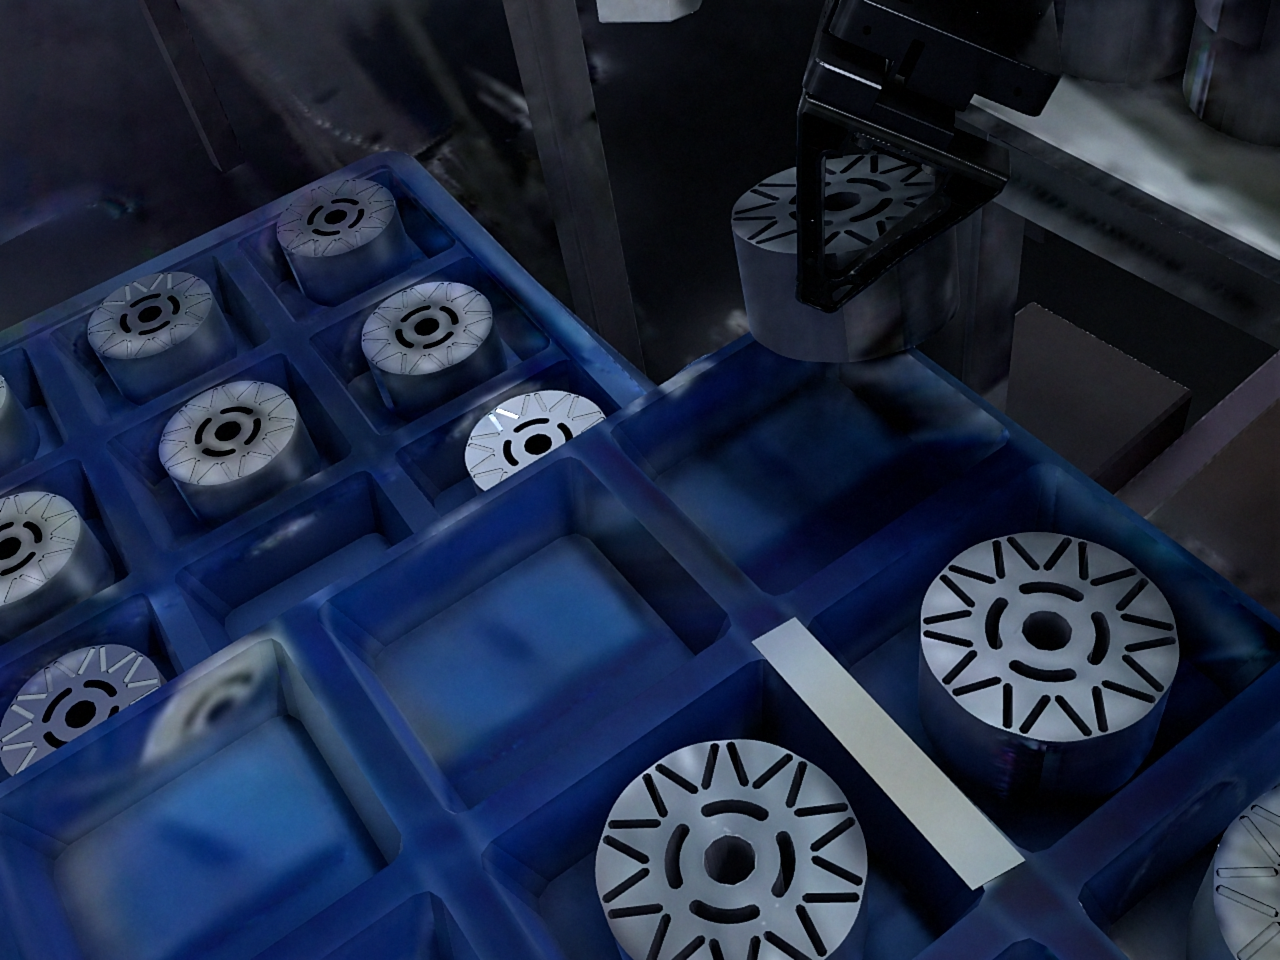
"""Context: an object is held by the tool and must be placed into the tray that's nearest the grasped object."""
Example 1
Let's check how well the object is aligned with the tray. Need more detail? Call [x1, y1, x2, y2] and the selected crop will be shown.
[500, 60, 1240, 800]
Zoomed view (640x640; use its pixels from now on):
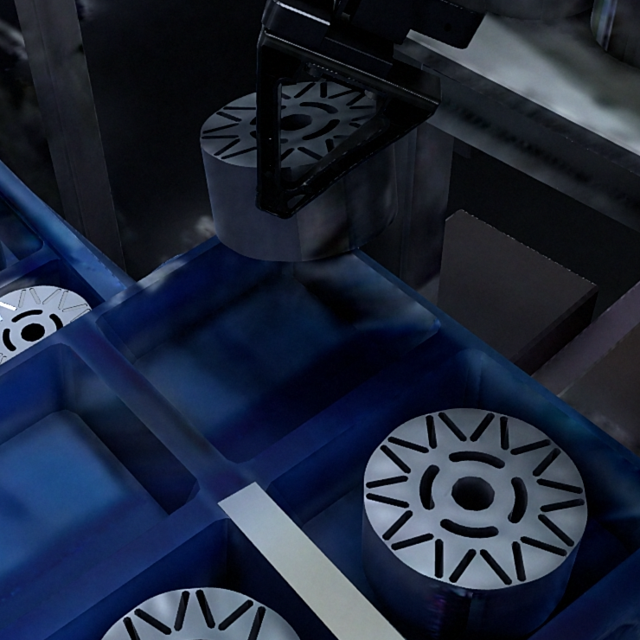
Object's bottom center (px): [304, 212]
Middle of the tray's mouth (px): [263, 323]
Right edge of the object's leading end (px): [398, 201]
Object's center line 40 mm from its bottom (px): [294, 123]
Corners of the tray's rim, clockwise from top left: [88, 321], [285, 202], [448, 325], [236, 470]
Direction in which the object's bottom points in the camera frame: [0.19, 0.80, 0.57]
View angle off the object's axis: 61°
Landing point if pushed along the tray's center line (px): [305, 263]
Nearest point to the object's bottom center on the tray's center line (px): [259, 273]
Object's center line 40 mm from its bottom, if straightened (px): [303, 135]

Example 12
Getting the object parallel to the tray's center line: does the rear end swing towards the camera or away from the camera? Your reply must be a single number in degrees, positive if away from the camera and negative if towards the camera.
-13

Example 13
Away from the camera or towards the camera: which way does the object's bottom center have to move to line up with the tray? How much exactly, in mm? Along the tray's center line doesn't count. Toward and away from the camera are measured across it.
Towards, 33 mm

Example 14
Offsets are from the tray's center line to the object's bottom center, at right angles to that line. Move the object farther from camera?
No

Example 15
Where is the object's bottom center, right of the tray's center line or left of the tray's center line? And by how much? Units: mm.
Right, 19 mm
